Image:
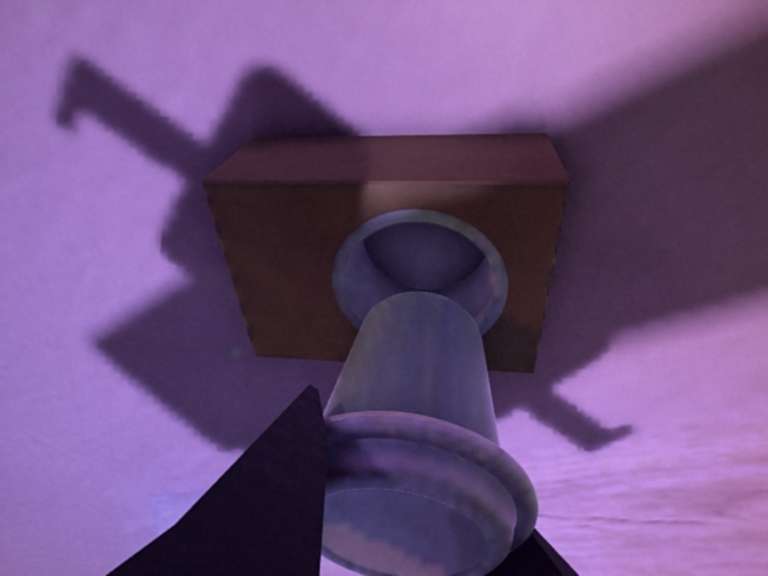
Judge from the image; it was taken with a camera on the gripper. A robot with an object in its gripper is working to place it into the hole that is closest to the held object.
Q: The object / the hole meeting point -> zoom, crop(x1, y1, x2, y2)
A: crop(250, 116, 710, 576)
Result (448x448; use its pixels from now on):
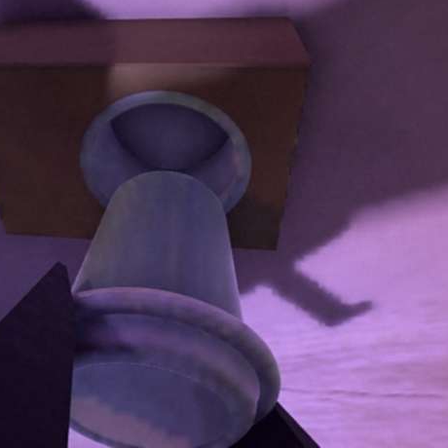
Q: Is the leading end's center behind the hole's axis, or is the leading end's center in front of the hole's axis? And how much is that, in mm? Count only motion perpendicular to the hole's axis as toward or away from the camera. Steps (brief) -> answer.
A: Leading end at [166, 213], hole at [163, 169]
Gap along the axis ≈ 4.1 mm
Pushed straight in, it lands at [167, 201]
Its miss has a component of 31.3 px away from the viewer
Scale that way ≈ 3.63 px/mm
Offset = 31.3 / 3.63 = 8.6 mm
Answer: 8.6 mm behind
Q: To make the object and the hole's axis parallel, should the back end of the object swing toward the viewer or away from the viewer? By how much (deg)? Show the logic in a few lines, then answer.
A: Leading end at [166, 213]
30 mm back along its center line: [150, 338]
If it were straight, that would be at [151, 336]
The difference has a component of 1.5 px away from the viewer
At about 3.64 px/mm, that's 1.5 / 3.64 = 0.4 mm
Its back end leans asin(0.4 / 30) = 1° that way, so its leading end points toward the viewer
Answer: 1° toward
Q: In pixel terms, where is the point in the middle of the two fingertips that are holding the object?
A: [151, 335]
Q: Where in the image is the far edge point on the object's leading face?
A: [161, 252]
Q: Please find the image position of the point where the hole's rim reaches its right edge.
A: [237, 178]
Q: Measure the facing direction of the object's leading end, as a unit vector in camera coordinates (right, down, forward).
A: [0.15, -0.59, 0.80]
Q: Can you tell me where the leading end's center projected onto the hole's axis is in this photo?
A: [161, 180]
